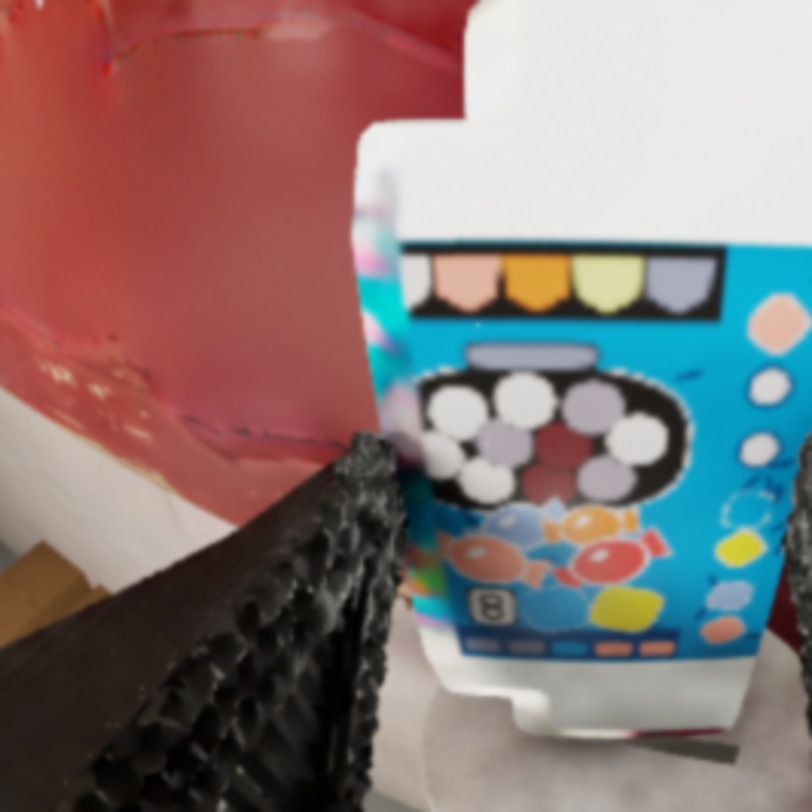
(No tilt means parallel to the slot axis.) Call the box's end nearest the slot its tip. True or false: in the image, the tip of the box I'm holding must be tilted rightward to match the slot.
True
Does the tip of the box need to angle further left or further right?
Further right
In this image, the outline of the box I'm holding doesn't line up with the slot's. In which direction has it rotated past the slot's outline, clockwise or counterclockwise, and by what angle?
Counterclockwise, 18°.
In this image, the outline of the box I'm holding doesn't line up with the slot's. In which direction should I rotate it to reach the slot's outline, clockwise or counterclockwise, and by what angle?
Clockwise, 18°.
